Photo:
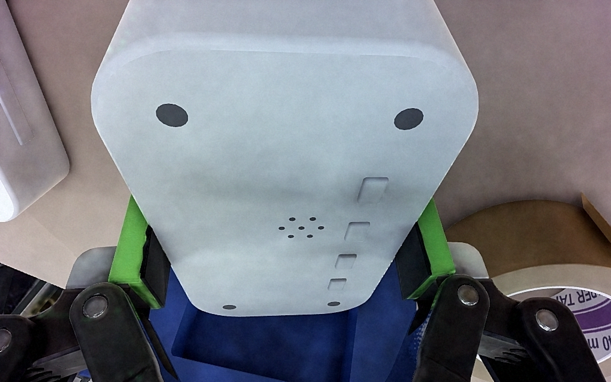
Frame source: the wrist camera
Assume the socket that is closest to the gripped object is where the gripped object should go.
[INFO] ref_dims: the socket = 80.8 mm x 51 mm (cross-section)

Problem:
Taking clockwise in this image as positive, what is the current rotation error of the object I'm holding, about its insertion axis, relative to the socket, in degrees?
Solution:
-13.7°
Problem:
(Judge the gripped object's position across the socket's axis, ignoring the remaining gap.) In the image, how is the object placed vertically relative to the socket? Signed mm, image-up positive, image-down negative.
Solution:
+21 mm
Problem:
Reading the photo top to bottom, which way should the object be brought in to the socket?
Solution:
Toward the bottom
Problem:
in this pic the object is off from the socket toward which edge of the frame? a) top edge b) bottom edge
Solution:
a
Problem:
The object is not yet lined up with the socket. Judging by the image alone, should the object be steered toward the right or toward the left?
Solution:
Toward the left
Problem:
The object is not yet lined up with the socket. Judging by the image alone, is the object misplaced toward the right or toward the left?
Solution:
Toward the right
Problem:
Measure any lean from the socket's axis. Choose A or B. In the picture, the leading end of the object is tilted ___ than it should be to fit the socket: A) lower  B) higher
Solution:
A
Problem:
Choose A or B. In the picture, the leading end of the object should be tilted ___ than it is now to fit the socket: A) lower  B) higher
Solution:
B
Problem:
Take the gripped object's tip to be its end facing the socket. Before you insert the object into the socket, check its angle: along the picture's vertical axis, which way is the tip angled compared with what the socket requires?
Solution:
Down
